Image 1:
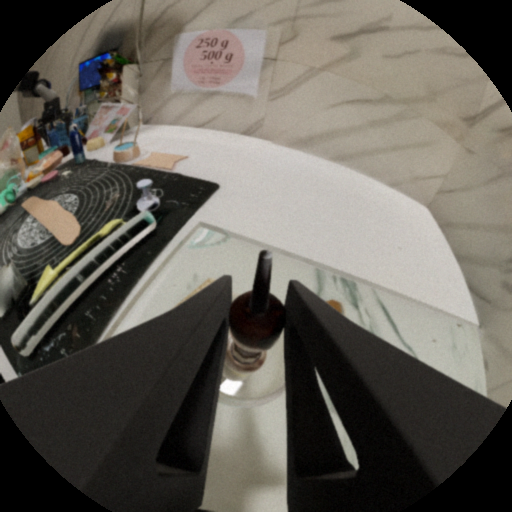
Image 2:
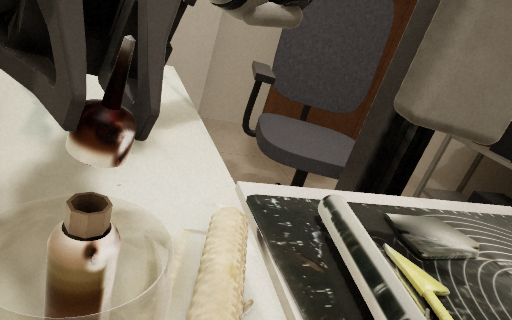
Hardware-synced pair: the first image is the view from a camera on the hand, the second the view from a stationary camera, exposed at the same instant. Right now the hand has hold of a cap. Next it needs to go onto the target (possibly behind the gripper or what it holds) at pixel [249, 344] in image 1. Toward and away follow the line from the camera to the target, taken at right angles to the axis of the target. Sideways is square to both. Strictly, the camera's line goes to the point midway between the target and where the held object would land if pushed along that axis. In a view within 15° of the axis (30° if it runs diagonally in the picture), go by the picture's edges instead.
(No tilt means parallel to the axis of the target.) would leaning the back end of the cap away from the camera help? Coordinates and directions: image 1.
no
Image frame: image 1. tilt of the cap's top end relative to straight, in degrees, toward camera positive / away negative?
-2.5°
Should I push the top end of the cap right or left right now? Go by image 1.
Right
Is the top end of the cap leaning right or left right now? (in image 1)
Left
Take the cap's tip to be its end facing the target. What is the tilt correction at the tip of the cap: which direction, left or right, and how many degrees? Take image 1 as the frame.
Left, 7.2°
